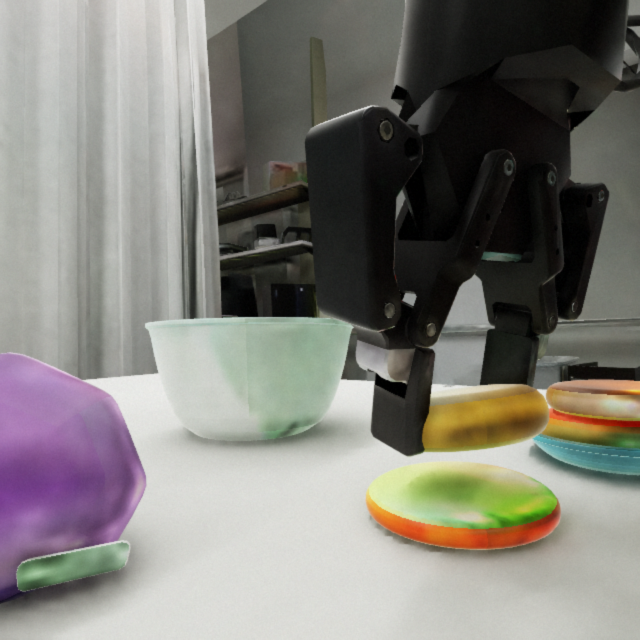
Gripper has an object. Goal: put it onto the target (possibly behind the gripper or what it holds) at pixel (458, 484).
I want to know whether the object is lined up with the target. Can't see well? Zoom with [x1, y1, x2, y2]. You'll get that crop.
[290, 290, 640, 640]
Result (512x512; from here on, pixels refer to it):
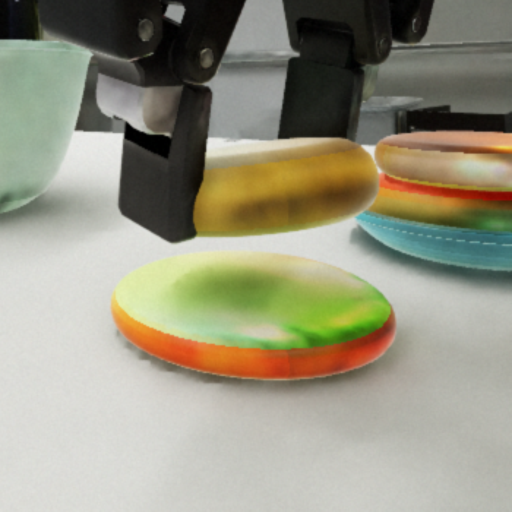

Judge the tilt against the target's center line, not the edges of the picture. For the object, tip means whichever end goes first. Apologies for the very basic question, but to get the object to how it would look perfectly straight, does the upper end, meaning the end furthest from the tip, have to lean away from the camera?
No

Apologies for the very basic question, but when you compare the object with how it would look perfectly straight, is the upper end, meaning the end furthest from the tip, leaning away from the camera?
Yes

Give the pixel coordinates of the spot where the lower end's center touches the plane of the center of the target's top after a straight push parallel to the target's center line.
(257, 290)

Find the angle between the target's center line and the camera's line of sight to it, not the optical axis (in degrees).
71.6

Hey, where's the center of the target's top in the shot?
(245, 284)

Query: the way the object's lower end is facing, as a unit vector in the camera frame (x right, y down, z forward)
[0.12, 0.98, -0.15]

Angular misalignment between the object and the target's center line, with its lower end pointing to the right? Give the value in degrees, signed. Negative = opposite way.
7.3

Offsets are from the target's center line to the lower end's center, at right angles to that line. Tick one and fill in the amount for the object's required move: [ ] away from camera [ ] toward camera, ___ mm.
Away from camera, 4 mm

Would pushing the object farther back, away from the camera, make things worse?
No

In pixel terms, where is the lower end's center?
(255, 220)
